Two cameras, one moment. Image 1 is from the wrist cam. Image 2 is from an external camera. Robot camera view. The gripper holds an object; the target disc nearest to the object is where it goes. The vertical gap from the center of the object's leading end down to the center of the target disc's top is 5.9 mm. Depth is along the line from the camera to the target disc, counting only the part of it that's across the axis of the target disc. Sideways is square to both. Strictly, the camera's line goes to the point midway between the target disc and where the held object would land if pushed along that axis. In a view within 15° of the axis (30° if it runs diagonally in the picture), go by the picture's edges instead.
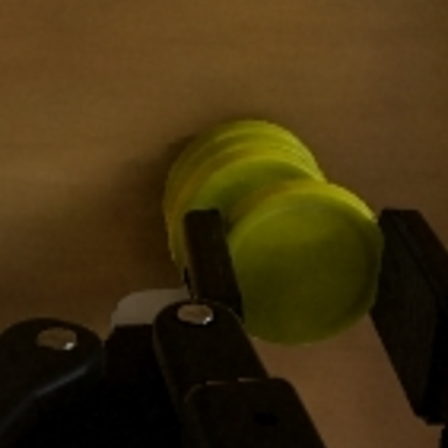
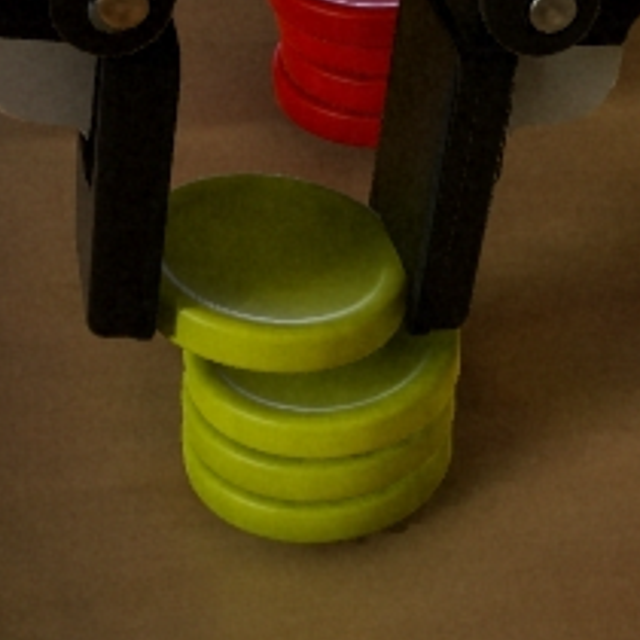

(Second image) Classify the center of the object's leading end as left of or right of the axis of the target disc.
left
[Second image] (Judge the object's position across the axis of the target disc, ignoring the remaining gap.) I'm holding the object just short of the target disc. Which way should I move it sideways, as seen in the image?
Right.
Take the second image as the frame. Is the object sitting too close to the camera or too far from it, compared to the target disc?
Too far
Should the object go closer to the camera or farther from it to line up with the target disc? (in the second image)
Closer
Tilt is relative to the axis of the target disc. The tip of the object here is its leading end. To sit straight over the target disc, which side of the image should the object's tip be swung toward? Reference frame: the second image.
Right
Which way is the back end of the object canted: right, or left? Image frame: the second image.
It's canted right.
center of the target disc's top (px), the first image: [257, 237]
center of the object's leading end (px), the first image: [295, 258]
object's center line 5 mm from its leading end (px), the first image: [299, 270]
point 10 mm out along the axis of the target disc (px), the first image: [273, 260]
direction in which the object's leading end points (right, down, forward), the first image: [-0.04, -0.48, 0.88]
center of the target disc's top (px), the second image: [321, 332]
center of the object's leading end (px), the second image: [267, 289]
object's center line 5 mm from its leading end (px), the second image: [272, 253]
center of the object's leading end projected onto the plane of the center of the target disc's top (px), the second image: [270, 329]
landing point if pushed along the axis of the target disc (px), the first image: [285, 244]
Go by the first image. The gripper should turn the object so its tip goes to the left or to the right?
So the tip goes to the left.
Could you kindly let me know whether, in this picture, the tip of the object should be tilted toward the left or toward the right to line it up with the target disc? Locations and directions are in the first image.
The tip should be tilted toward the left.
